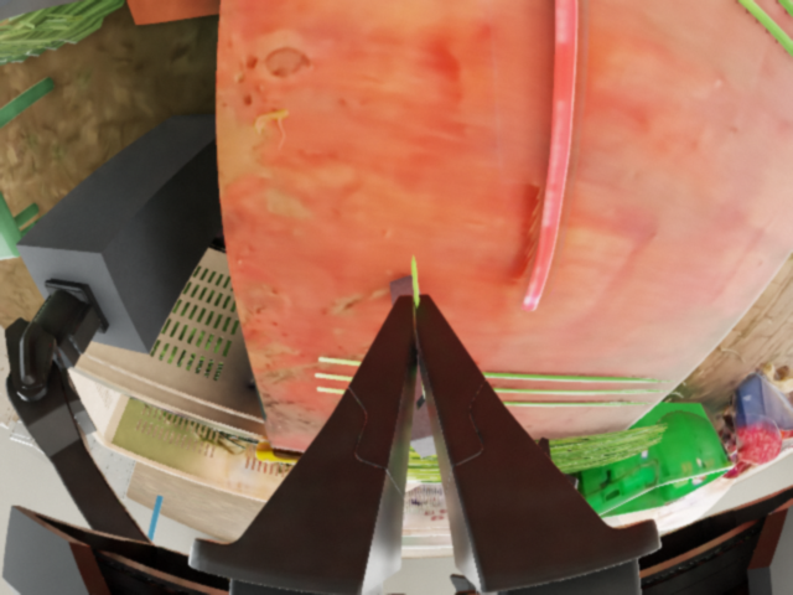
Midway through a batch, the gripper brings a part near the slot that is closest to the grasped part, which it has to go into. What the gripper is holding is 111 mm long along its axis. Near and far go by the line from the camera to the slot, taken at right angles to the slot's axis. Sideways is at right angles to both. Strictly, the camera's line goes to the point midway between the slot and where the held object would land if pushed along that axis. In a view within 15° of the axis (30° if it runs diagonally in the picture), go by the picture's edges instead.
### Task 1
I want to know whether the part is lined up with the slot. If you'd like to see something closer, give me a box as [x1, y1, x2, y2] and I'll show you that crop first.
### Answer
[360, 320, 490, 450]
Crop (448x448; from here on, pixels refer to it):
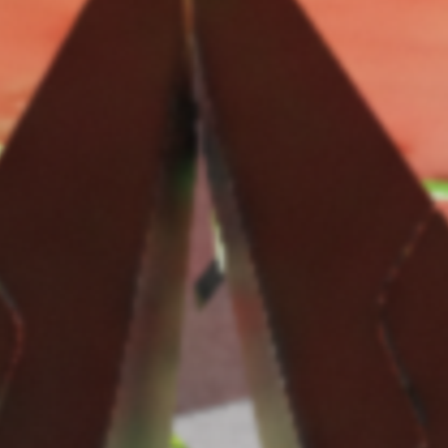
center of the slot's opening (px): (208, 282)
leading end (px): (222, 267)
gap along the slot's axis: 2.7 mm
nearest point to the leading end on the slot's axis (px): (203, 273)
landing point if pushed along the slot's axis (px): (228, 275)
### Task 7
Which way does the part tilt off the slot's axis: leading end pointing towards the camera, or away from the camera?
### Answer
away
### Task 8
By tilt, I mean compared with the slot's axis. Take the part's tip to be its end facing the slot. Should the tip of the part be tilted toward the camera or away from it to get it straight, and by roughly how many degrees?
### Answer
Toward the camera, 20°
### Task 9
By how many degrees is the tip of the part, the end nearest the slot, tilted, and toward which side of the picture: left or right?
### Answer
7° to the left
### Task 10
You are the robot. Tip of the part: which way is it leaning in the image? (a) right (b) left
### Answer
b
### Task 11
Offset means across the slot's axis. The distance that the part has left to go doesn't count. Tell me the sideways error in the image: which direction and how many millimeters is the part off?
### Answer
Right, 2.8 mm
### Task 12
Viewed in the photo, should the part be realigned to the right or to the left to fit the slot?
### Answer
Left
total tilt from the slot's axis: 21°
